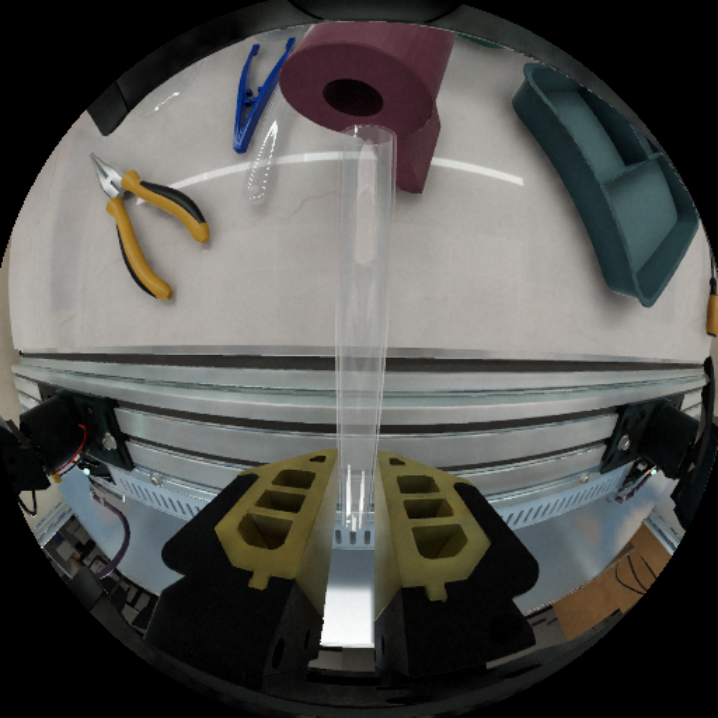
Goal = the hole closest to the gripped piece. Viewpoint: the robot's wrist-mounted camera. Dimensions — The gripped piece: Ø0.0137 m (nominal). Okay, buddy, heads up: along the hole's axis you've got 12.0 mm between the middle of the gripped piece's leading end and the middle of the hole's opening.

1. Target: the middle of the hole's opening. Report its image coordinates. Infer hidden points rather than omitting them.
(352, 98)
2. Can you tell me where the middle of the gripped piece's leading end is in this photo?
(368, 135)
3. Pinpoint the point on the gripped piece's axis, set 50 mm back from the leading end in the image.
(361, 327)
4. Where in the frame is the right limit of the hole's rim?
(382, 108)
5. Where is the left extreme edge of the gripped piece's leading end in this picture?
(339, 133)
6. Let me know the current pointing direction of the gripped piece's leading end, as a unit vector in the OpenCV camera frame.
[0.03, -0.91, -0.41]
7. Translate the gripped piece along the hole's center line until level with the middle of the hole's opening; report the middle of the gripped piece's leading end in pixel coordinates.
(380, 105)
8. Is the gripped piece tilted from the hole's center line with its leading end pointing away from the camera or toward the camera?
toward
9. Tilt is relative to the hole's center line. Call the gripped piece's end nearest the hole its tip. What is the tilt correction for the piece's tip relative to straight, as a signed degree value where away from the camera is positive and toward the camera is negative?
+6°
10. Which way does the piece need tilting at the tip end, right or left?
Right
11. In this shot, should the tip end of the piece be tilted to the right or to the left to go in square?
It should be tilted to the right.
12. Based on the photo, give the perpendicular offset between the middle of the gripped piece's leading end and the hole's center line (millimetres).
7.5 mm
